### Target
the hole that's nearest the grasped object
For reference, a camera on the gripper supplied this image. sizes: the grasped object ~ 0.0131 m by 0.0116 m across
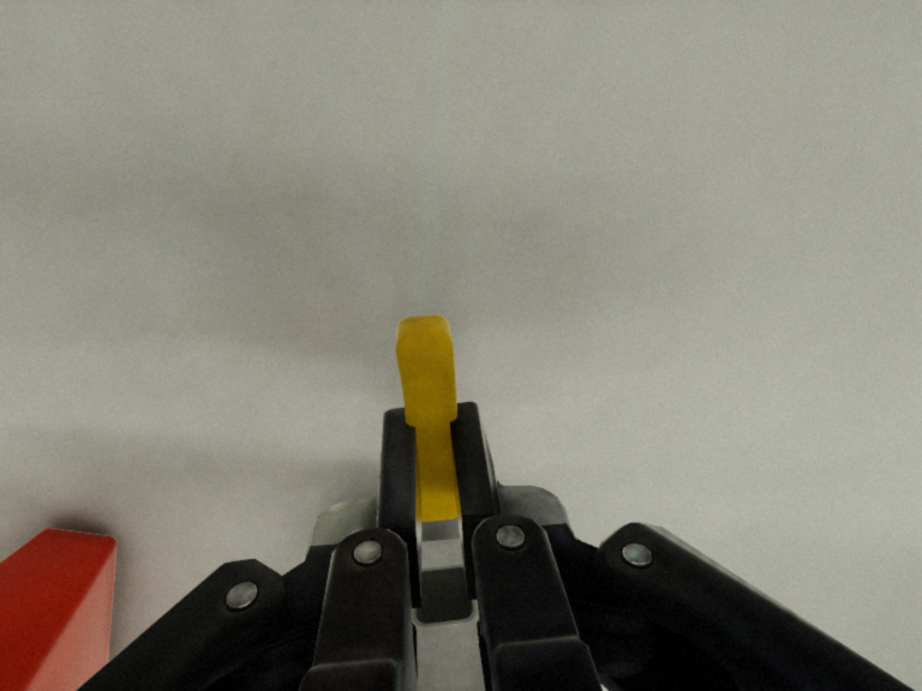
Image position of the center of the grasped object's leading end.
(437, 506)
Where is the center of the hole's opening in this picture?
(443, 594)
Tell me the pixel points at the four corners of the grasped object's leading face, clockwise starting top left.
(417, 490), (456, 487), (459, 523), (417, 526)
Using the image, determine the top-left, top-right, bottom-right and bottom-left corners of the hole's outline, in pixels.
(414, 571), (468, 566), (474, 618), (416, 624)
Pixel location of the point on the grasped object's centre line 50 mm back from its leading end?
(422, 335)
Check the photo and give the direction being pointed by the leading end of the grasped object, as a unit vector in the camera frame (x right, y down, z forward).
[0.04, 0.84, 0.54]
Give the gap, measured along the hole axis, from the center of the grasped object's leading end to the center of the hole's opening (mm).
24.9 mm
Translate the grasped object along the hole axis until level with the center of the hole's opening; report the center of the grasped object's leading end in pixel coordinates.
(442, 574)
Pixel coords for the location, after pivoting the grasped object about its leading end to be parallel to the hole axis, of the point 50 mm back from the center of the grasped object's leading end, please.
(426, 328)
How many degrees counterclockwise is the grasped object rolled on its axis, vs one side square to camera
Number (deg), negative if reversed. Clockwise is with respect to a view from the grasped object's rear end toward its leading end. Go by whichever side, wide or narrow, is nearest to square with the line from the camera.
-2
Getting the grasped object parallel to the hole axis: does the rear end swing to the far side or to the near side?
far side
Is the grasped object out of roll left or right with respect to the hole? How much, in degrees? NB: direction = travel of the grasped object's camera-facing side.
left, 2 deg
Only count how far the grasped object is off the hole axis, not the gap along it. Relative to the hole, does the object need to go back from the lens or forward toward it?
Forward toward the lens, 6.2 mm.
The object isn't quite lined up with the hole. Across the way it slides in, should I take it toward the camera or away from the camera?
toward
